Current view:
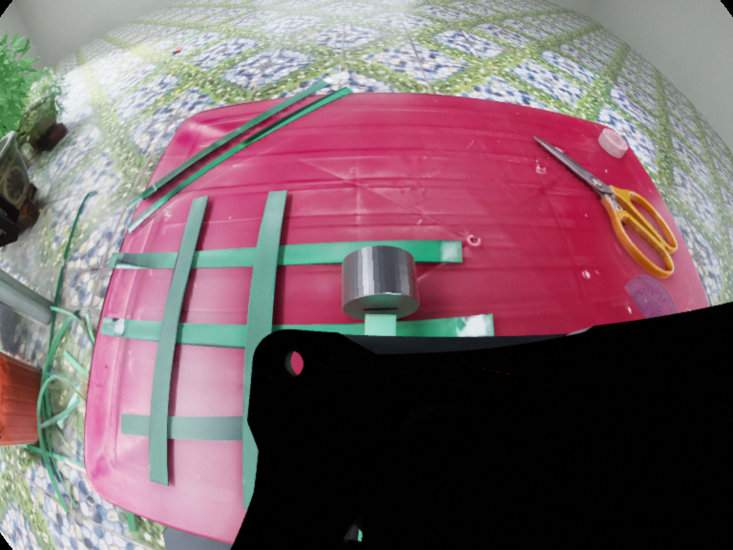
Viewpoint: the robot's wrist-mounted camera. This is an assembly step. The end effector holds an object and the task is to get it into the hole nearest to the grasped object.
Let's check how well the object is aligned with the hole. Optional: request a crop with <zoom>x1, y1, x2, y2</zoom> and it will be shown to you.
<zoom>330, 280, 430, 380</zoom>
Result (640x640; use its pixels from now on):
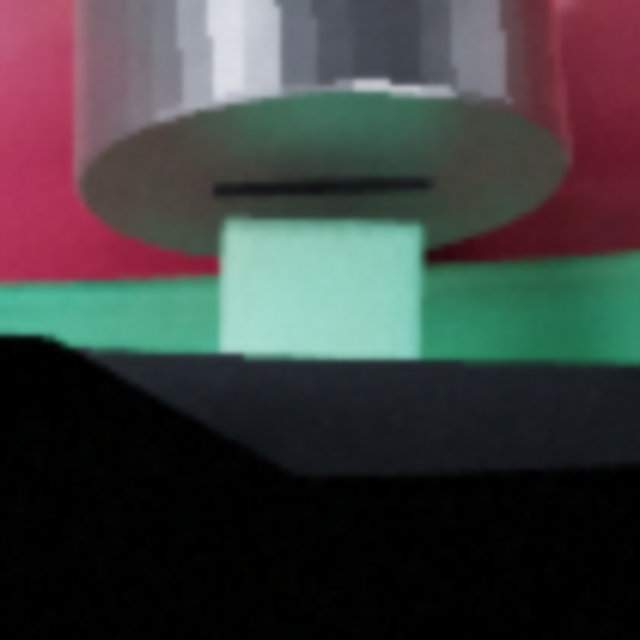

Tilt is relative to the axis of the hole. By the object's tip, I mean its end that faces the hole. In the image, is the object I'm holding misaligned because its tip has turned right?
Yes

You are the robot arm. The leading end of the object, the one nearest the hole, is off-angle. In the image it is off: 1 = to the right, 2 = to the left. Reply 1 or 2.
1

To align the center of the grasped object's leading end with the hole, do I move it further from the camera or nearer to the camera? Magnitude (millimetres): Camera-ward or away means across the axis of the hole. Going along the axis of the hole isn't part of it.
4 mm further

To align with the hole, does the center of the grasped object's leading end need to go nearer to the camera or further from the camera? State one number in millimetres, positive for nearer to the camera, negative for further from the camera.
-4
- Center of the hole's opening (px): (324, 186)
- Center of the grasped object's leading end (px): (323, 222)
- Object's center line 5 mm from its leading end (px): (322, 281)
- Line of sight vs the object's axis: 71.3°
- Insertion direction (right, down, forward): [-0.03, -0.89, 0.45]
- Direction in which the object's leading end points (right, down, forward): [0.03, -0.90, 0.44]
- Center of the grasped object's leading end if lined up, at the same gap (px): (326, 238)
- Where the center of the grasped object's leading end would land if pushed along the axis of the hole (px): (320, 169)
